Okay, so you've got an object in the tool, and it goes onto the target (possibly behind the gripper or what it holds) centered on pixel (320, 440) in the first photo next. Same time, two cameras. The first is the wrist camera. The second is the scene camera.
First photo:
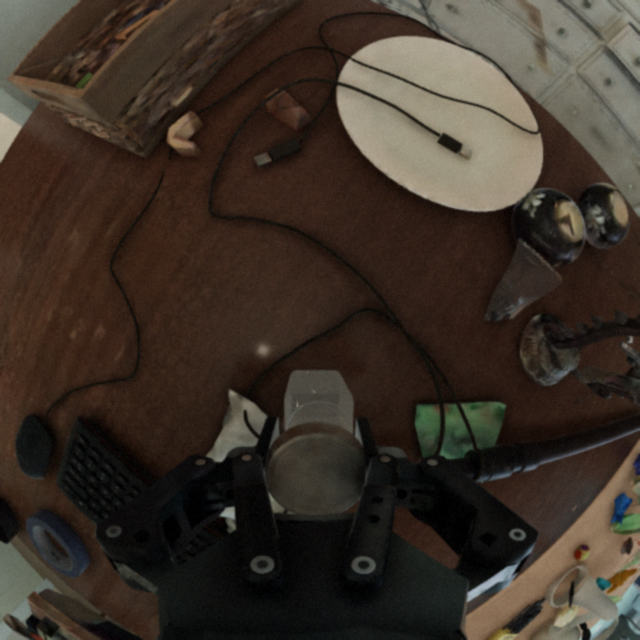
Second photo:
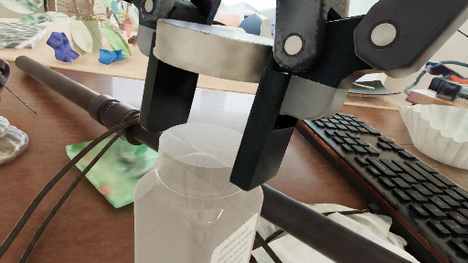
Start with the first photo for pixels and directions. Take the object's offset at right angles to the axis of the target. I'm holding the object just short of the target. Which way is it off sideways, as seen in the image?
Left.
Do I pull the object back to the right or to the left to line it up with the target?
right
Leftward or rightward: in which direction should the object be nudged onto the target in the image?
Rightward
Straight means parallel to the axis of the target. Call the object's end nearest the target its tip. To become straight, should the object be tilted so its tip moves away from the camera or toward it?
It should be tilted so its tip moves away from the camera.
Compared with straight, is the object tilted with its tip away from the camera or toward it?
It's tilted with its tip toward the camera.
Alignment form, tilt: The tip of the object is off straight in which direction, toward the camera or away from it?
The tip is off straight by 3° toward the camera.
